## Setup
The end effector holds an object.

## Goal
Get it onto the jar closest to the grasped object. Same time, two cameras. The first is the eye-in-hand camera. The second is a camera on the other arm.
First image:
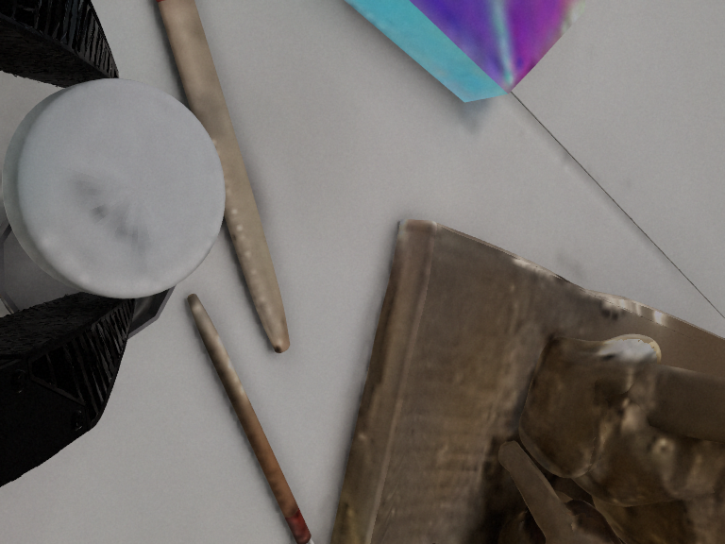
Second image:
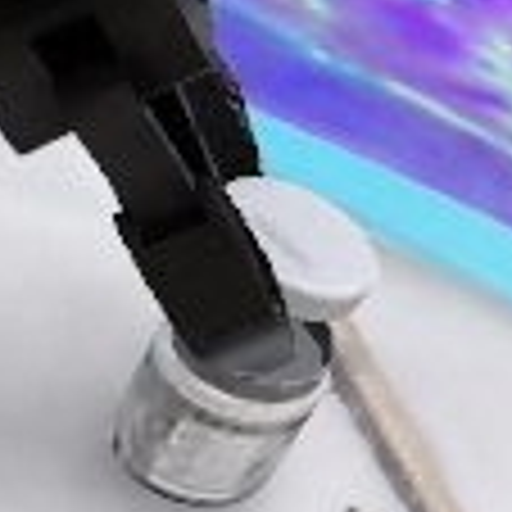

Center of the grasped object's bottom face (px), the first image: [118, 191]
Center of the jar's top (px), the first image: [96, 263]
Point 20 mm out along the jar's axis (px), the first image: [119, 270]
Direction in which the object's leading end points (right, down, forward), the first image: [-0.75, -0.08, 0.65]
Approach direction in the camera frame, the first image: [-0.65, -0.10, 0.75]
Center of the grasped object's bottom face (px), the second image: [280, 258]
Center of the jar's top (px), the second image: [259, 330]
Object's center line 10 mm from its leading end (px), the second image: [298, 236]
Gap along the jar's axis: 13.4 mm
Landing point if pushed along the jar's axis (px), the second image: [262, 289]
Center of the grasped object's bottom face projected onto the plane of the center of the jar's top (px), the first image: [102, 191]
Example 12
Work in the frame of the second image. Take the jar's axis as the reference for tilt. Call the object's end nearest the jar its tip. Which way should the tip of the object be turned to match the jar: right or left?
Right
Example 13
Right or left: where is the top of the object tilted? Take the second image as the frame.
right
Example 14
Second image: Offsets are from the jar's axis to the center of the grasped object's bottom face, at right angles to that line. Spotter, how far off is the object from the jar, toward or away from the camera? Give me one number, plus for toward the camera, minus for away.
-21.0 mm
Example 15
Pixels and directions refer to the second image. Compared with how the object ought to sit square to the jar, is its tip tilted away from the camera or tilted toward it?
Toward it
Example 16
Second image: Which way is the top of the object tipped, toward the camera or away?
away
